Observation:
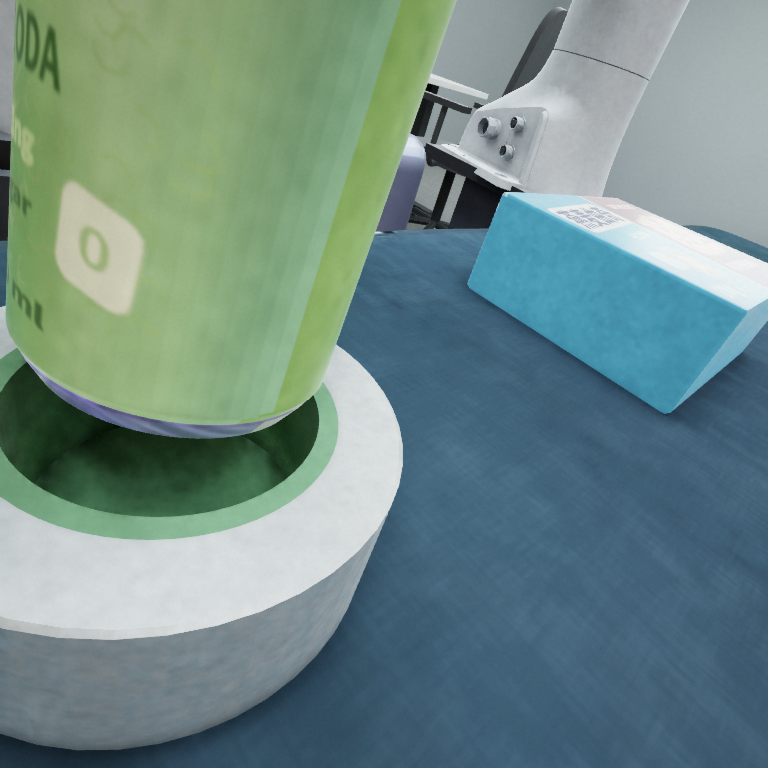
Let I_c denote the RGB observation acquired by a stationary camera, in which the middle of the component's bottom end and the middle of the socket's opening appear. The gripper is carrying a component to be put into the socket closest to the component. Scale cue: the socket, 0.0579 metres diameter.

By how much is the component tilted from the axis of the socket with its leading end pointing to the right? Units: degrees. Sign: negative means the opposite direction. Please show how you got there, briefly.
Leading end at (179, 364)
50 mm back along its center line: (234, 97)
If it were straight, that would be at (195, 88)
The difference has a component of 41.2 px to the right
At about 7.09 px/mm, that's 41.2 / 7.09 = 5.8 mm
Its back end leans asin(5.8 / 50) = 7° that way, so its leading end points to the left
Answer: -7

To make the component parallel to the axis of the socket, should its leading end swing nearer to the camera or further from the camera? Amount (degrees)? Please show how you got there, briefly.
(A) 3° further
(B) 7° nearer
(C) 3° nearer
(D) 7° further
If it were straight, the component would be seen about 54° from end-on
It's seen about 61° from end-on
Its back end leans 61 - 54 = 7° further from the camera, so its leading end points nearer to the camera
Answer: D

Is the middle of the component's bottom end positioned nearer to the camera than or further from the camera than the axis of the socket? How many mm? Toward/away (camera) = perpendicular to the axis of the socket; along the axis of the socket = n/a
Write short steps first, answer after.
Leading end at (179, 364), socket at (176, 400)
Gap along the axis ≈ 5.2 mm
Pushed straight in, it lands at (178, 385)
Its miss has a component of 14.6 px further from the camera
Scale that way ≈ 3.05 px/mm
Offset = 14.6 / 3.05 = 4.8 mm
Answer: further, 4.8 mm

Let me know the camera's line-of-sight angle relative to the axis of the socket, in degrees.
51°

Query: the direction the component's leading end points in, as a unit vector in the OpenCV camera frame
[-0.35, 0.84, 0.42]
